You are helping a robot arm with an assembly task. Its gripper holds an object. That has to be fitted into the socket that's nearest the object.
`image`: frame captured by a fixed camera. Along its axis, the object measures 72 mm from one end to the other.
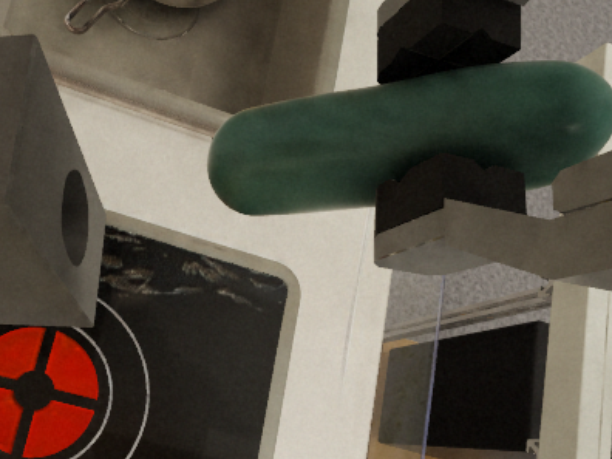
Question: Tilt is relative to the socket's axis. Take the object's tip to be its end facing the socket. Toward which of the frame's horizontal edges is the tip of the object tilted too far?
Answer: Toward the bottom edge
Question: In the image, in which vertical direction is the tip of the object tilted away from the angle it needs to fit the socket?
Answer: Down
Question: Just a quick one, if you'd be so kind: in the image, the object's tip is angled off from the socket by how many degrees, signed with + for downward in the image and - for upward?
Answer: +4.9°
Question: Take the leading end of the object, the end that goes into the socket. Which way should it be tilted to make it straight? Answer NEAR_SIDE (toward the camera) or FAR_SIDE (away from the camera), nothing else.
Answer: NEAR_SIDE
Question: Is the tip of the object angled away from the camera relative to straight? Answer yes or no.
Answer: yes
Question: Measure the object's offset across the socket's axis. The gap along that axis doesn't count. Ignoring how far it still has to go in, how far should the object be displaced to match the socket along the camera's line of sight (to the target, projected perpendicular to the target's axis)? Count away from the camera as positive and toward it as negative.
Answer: +9.6 mm
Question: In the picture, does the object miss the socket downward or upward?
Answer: It misses upward in the picture.
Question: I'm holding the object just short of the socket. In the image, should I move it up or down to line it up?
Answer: down
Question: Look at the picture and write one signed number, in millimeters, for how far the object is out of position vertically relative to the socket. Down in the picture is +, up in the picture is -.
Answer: -11.4 mm
